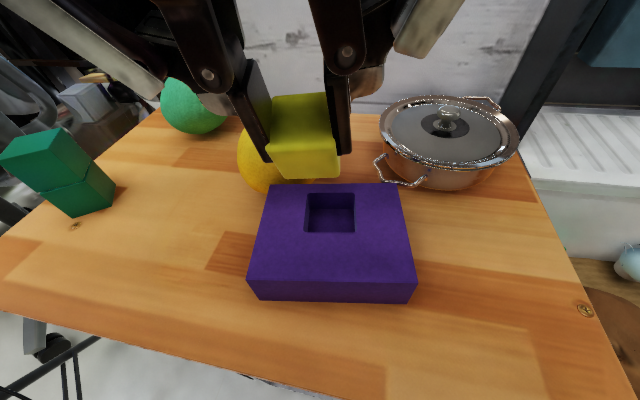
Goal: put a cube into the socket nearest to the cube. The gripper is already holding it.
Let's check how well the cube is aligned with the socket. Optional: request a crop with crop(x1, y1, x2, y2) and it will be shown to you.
crop(210, 20, 440, 250)
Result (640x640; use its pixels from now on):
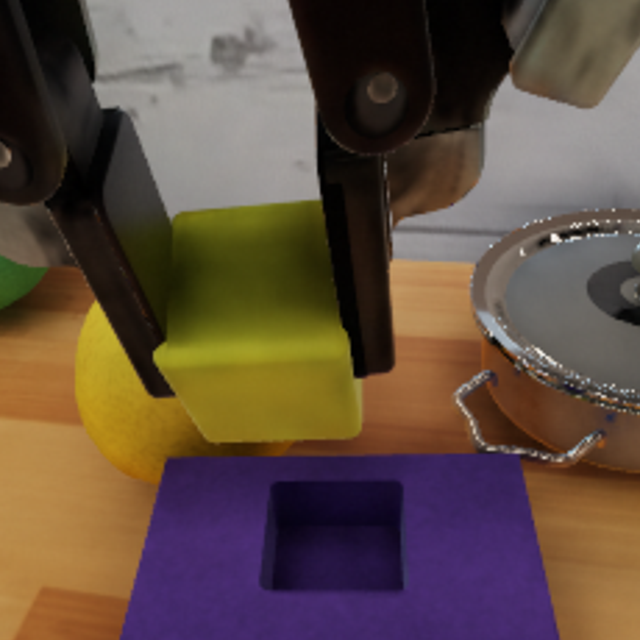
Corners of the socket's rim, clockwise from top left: (270, 481), (402, 479), (409, 591), (258, 590)
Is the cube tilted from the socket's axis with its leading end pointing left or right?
Right
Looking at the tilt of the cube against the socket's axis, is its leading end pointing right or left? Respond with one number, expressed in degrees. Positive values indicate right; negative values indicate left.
6
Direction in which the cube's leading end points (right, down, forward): [0.16, 0.35, 0.92]
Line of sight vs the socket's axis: 39°
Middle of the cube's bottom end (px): (286, 375)
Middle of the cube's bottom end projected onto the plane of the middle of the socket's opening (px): (299, 494)
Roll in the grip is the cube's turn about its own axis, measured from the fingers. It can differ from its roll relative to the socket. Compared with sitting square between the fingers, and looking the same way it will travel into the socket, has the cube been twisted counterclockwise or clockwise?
clockwise
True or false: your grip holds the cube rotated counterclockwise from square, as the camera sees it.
False
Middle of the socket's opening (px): (334, 532)
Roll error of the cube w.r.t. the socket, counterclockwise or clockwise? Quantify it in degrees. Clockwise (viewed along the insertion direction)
Clockwise, 2°
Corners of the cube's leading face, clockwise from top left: (219, 315), (363, 306), (362, 441), (206, 446)
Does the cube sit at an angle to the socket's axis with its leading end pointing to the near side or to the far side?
Far side
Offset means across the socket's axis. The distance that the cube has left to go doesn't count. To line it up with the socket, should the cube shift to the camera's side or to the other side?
the camera's side
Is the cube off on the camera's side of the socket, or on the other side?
the other side
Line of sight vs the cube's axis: 33°
